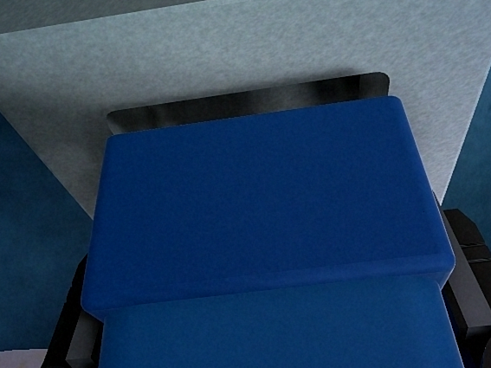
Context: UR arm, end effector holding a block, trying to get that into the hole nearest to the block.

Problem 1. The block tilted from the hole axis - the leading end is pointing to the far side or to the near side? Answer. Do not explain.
near side
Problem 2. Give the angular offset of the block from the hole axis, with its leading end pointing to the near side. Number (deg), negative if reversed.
2
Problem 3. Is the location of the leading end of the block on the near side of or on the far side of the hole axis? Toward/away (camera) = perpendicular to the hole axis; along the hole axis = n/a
near side
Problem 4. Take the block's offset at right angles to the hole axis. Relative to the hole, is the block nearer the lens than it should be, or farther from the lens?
Nearer
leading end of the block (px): [266, 192]
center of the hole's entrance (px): [261, 175]
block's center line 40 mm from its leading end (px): [280, 348]
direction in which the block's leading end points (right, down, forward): [-0.06, -0.81, 0.58]
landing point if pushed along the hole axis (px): [264, 166]
